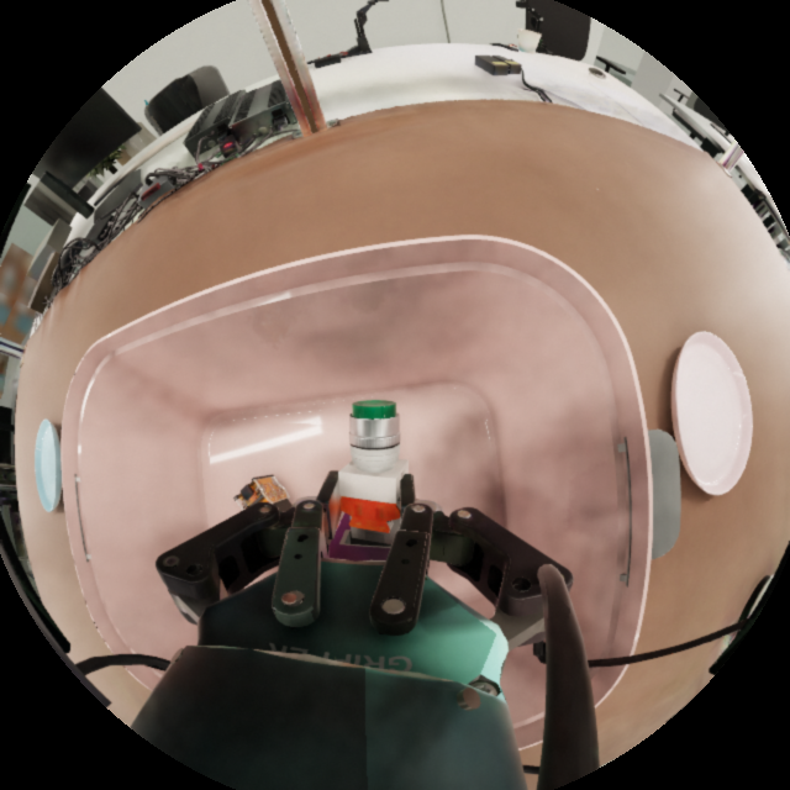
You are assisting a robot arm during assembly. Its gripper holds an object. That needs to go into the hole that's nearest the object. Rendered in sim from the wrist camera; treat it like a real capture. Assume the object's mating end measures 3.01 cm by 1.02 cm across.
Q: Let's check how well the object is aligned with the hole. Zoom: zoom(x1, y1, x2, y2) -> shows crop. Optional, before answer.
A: zoom(240, 380, 450, 590)
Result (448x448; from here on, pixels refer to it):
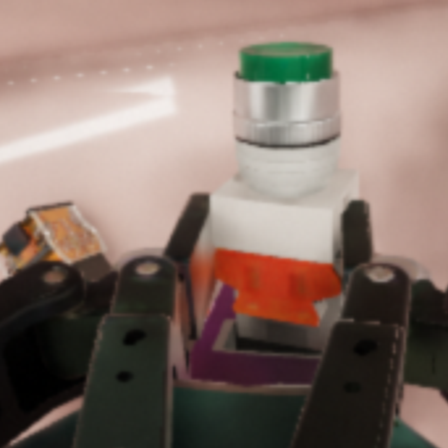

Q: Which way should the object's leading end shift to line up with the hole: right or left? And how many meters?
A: Left, 0.0016 m

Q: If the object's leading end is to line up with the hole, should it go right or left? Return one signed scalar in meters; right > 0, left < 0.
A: -0.0016

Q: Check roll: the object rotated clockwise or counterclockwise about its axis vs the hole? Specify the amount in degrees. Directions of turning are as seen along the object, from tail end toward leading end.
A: Clockwise, 11 degrees

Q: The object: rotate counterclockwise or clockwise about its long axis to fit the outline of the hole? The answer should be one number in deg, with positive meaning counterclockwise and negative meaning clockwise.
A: 11

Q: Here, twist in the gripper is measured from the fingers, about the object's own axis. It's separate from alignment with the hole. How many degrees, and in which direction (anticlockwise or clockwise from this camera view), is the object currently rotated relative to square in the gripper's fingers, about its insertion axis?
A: 15°, clockwise

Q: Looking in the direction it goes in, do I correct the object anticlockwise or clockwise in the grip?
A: anticlockwise
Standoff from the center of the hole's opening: 0.0011 m
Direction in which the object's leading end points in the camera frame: [0.00, 0.99, 0.13]

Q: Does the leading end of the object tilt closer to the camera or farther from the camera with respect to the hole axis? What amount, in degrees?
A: Farther, 1 degree

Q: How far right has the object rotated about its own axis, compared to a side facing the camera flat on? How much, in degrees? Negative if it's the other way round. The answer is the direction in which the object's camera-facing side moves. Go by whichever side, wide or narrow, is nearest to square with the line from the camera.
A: -19

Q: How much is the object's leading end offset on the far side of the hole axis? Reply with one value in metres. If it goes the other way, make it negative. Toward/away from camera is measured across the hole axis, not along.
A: 0.0001
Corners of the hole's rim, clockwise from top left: (233, 322), (349, 328), (347, 356), (222, 348)
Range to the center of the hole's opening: 18.4 cm
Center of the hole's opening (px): (287, 339)
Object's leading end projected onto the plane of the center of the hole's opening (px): (293, 338)
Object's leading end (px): (293, 335)
